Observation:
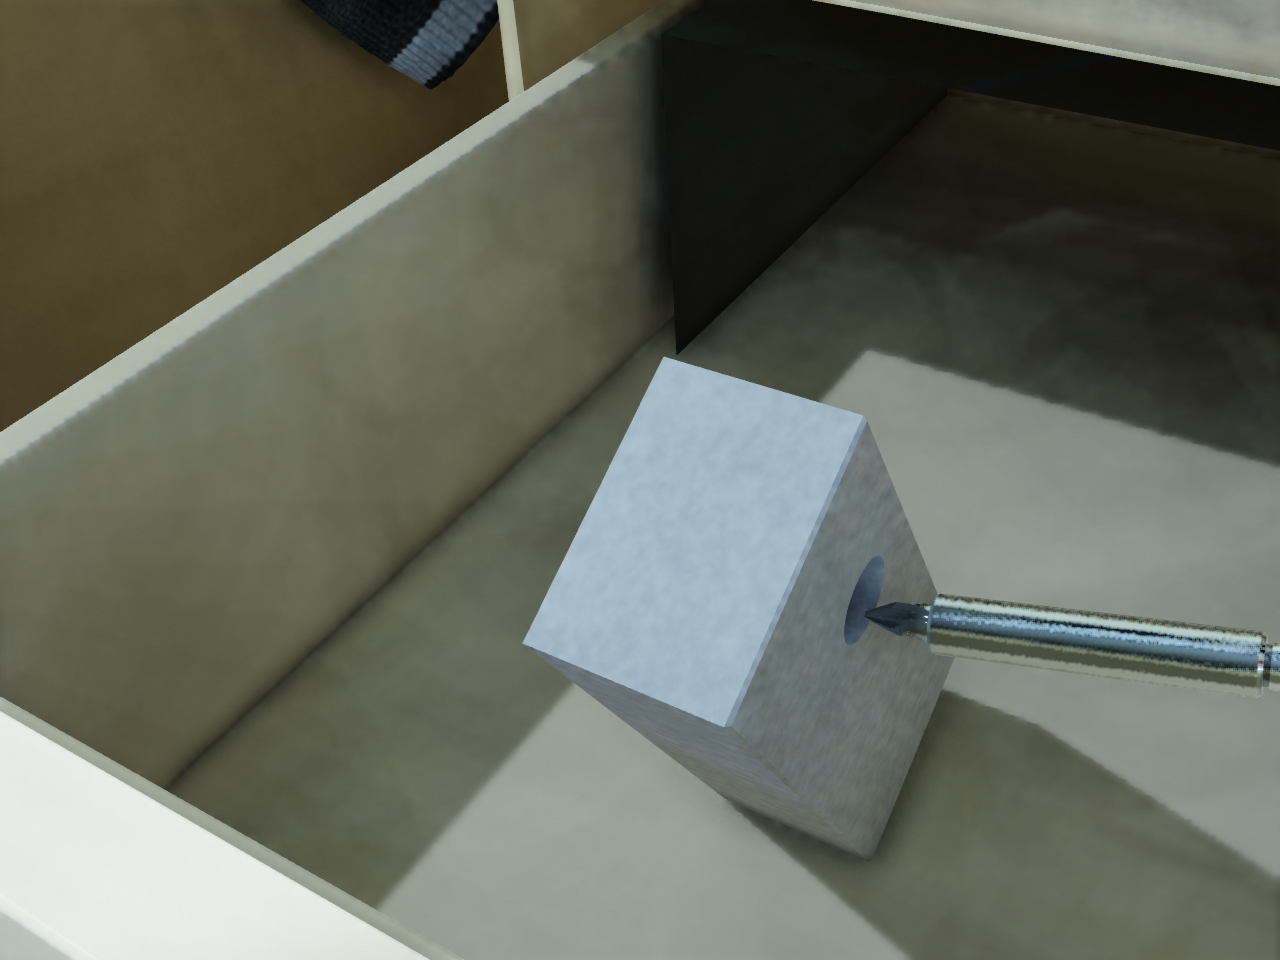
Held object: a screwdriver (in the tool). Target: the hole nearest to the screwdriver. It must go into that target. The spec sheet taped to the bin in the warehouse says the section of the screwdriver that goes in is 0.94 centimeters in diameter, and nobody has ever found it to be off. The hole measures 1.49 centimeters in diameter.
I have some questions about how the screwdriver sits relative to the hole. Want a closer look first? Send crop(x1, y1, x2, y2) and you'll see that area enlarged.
crop(770, 490, 1080, 800)
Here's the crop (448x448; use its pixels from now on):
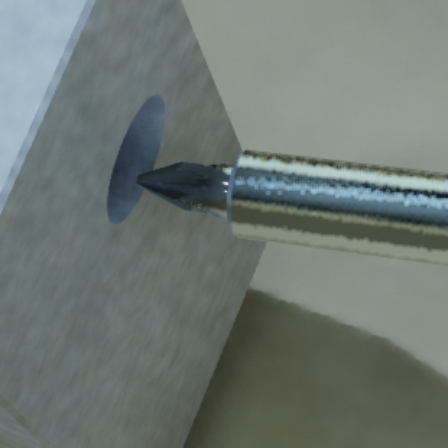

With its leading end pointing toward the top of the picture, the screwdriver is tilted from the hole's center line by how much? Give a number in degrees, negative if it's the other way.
-12

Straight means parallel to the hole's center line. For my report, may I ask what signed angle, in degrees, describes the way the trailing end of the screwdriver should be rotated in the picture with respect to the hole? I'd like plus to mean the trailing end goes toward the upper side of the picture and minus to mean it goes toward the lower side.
-12°

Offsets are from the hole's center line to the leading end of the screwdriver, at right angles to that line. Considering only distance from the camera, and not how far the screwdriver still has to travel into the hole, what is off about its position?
It is too far from the camera

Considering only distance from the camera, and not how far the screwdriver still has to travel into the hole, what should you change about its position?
Move it closer to the camera

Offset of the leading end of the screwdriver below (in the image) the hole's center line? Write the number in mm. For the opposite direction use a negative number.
+2.1

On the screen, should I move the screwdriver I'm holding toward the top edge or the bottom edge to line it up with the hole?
top
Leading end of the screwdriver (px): (138, 180)
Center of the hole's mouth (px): (136, 159)
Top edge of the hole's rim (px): (159, 94)
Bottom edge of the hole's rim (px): (113, 224)
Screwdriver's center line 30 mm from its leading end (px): (419, 216)
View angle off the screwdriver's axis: 73°
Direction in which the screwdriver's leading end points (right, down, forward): [-0.89, -0.08, 0.45]

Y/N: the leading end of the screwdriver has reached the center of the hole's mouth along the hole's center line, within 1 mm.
Yes
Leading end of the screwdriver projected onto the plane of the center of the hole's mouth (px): (135, 179)
